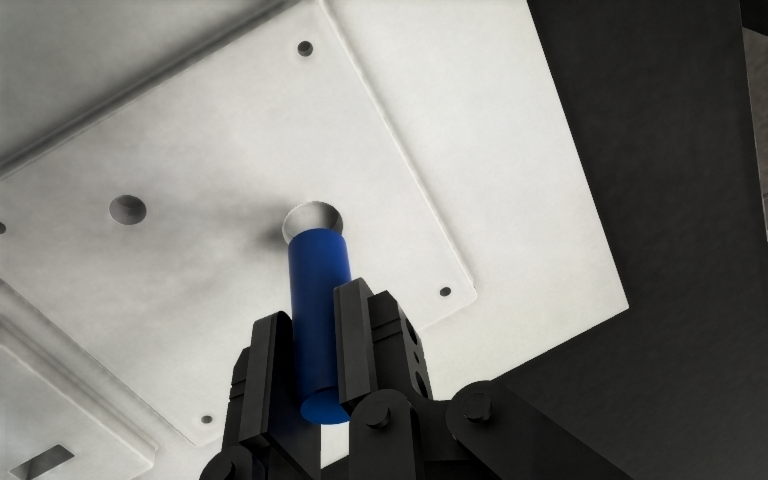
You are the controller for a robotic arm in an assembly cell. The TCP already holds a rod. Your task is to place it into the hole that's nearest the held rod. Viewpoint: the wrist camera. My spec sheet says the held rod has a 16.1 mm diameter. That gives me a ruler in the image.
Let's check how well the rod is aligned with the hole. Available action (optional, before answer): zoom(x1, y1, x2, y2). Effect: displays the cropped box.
zoom(170, 140, 450, 420)
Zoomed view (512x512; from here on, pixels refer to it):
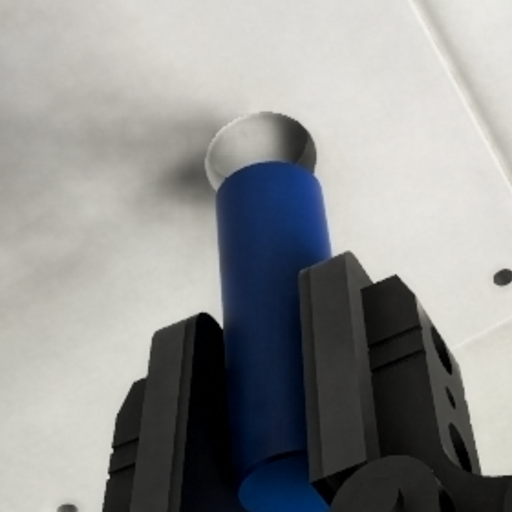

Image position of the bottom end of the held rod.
(269, 197)

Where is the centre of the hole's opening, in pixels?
(261, 161)

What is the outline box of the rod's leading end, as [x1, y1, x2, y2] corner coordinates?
[215, 159, 322, 233]

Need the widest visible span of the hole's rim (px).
110 px

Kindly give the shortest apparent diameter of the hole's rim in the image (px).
93 px

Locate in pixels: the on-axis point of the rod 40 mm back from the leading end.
(293, 424)

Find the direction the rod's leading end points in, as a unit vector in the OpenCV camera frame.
[-0.15, -0.71, 0.69]

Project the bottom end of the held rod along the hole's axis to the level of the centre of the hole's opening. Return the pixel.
(260, 163)

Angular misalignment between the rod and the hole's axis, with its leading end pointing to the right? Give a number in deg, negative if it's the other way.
6

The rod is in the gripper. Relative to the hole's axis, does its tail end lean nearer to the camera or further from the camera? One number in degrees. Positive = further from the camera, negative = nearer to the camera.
12

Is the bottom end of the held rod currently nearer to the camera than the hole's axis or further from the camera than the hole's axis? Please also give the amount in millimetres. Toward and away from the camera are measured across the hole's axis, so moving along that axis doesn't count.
Further, 0.4 mm
